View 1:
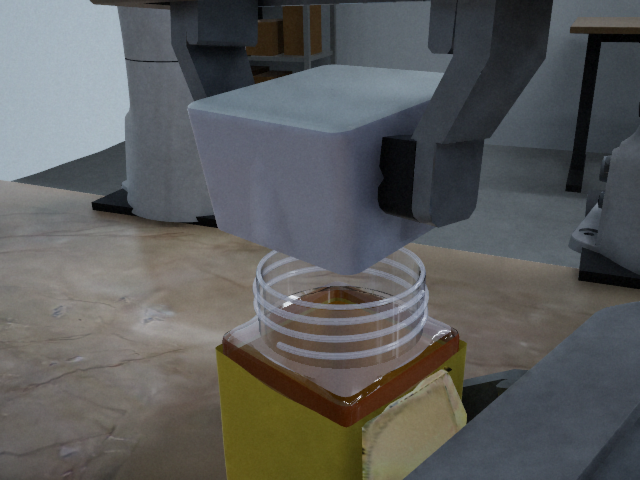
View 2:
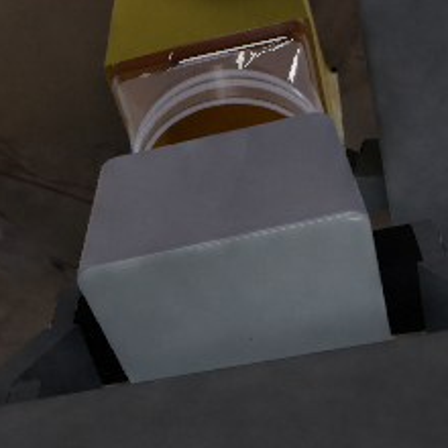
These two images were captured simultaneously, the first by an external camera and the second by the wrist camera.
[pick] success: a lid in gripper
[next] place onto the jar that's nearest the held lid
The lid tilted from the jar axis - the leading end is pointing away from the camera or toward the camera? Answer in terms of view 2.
toward

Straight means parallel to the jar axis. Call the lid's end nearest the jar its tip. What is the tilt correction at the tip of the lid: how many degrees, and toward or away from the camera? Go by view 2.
5° away from the camera
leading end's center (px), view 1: (342, 215)
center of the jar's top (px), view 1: (340, 266)
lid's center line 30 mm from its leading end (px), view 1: (333, 107)
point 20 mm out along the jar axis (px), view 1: (339, 199)
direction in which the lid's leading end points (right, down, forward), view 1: [0.09, 0.90, 0.42]
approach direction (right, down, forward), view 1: [0.02, 0.92, 0.38]
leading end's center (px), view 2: (239, 220)
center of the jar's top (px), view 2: (234, 185)
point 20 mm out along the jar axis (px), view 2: (238, 235)
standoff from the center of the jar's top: 15.2 mm
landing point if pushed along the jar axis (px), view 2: (236, 183)
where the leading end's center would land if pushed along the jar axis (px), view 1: (342, 266)
